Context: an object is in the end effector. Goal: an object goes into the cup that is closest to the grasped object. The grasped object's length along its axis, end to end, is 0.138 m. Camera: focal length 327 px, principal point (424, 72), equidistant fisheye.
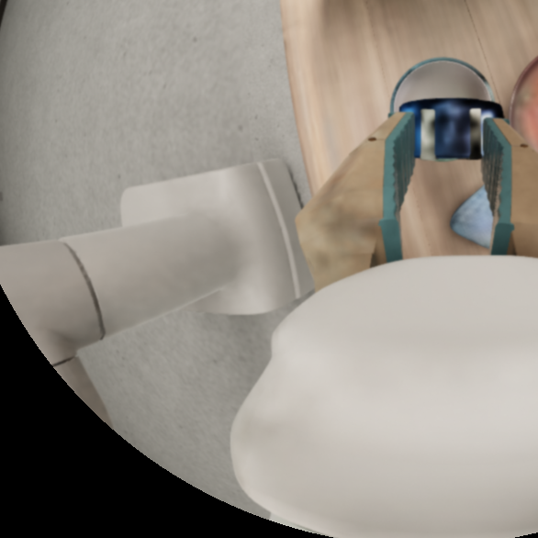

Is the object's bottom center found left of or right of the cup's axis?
right
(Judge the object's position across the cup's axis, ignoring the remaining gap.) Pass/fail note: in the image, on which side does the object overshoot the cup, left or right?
Right
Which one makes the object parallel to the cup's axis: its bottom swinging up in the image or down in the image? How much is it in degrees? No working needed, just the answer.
up, 1°
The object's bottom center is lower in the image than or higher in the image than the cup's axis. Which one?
lower
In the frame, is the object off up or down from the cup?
down
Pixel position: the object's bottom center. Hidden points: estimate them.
(447, 142)
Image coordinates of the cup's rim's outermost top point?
(442, 59)
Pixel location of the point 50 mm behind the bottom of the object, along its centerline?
(448, 138)
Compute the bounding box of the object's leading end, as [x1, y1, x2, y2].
[417, 124, 477, 159]
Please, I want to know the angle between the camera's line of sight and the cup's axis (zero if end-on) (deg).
8°
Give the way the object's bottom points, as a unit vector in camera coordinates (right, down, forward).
[0.06, 0.26, 0.96]
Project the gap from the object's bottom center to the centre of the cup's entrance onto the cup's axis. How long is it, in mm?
Can't tell exactly when looking along the axis: roughly 0 to 21 mm. A side view would settle it.
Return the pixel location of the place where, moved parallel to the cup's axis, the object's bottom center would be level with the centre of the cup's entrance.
(447, 142)
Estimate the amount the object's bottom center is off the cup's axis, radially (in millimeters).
34.2 mm
